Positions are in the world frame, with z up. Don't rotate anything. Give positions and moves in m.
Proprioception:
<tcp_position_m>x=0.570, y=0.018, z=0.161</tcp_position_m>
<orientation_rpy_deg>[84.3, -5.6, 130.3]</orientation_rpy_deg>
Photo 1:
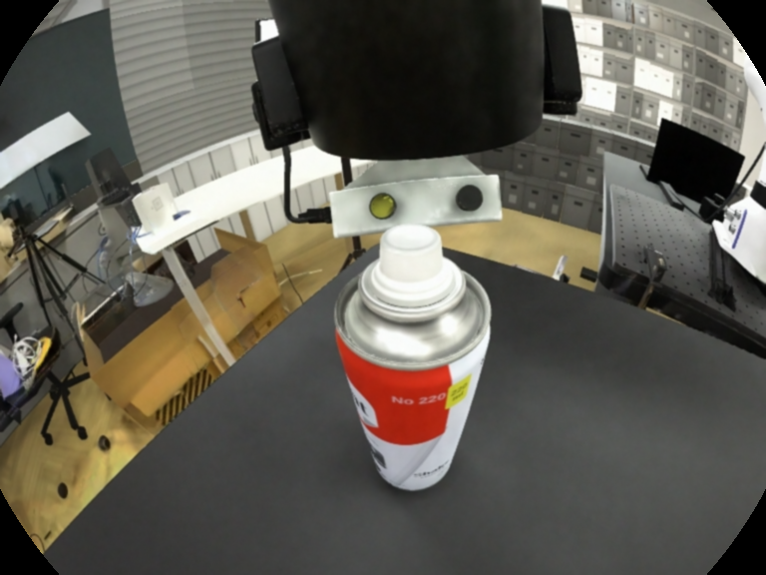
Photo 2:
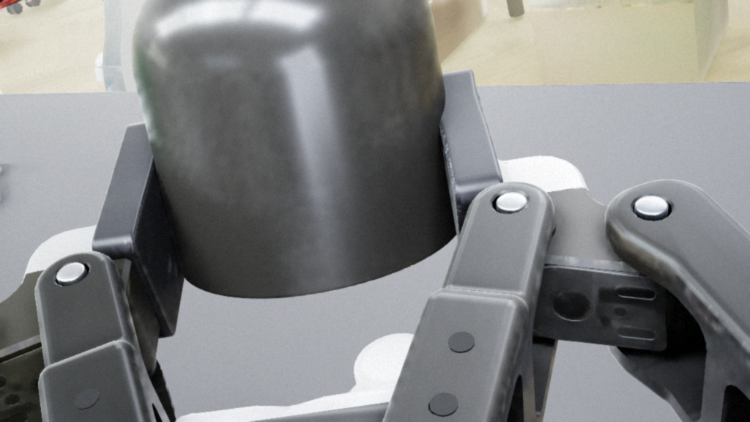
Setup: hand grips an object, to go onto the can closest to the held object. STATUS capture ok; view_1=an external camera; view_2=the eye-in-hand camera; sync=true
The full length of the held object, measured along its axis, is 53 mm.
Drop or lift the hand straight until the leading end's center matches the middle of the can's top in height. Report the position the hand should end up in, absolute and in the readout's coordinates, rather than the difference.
x=0.570, y=0.018, z=0.128

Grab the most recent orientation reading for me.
[84.3, -5.6, 130.3]

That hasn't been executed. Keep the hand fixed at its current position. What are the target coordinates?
x=0.570, y=0.018, z=0.161
